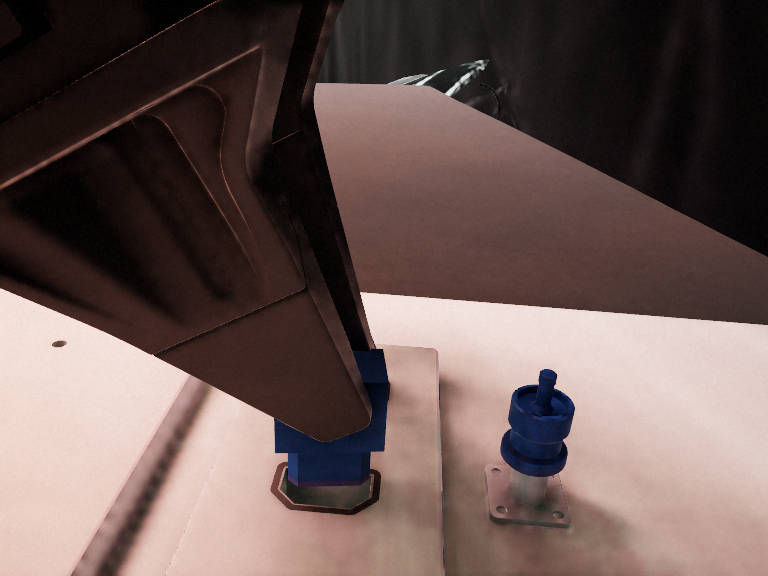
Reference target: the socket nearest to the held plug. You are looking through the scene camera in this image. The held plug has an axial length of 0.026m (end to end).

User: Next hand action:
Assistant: It's lined up and straight, so guide it straight in.
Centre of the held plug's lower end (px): (328, 472)
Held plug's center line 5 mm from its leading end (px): (329, 453)
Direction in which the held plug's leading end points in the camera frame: [-0.05, 0.90, 0.43]
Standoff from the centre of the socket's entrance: 3.7 mm
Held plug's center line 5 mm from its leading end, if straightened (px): (329, 453)
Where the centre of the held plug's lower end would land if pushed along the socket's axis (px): (328, 486)
